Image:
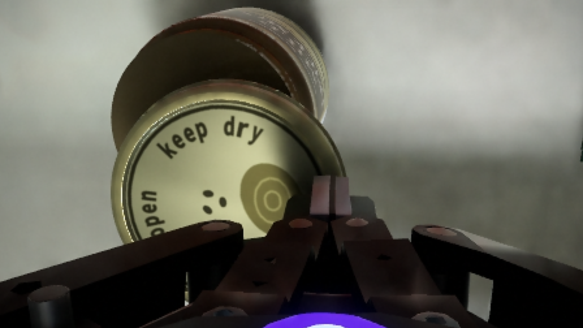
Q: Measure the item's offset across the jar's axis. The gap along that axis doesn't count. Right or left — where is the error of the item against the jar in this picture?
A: Right
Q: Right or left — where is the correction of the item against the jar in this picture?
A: Left
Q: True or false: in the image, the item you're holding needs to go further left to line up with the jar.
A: True
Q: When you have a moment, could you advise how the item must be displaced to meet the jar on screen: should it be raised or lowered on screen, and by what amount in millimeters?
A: Raised, 14.8 mm
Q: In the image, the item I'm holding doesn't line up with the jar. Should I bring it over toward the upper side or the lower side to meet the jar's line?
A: upper
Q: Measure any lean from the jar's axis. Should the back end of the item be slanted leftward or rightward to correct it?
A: It should be slanted leftward.
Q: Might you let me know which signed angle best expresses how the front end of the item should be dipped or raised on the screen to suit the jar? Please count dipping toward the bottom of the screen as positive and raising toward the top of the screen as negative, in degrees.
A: -3.8°
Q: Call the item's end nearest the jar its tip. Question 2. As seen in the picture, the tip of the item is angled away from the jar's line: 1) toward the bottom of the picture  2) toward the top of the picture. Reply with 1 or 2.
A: 1
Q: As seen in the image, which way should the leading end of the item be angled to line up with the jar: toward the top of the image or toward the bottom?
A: top
